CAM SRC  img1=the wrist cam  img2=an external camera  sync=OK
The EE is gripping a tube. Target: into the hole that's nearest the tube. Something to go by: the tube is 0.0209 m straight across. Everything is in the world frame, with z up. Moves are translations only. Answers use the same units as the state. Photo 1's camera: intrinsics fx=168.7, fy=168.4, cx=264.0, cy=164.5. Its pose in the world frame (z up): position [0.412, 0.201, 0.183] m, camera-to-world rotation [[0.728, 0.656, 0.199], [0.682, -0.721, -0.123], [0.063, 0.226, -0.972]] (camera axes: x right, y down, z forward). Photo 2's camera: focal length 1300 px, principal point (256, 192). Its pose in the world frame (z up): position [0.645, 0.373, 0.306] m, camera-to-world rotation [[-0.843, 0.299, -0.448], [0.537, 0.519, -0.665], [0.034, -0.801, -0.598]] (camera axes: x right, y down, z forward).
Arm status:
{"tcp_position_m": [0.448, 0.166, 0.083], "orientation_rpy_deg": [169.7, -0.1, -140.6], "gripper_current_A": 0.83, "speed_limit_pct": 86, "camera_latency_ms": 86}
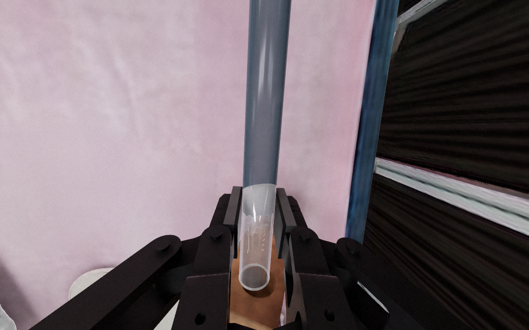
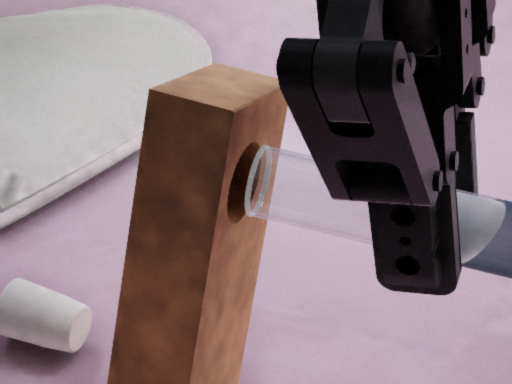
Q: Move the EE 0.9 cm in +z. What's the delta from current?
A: [0.000, 0.000, 0.009]
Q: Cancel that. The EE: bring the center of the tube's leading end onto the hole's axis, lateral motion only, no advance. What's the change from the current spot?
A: [0.003, 0.002, 0.000]
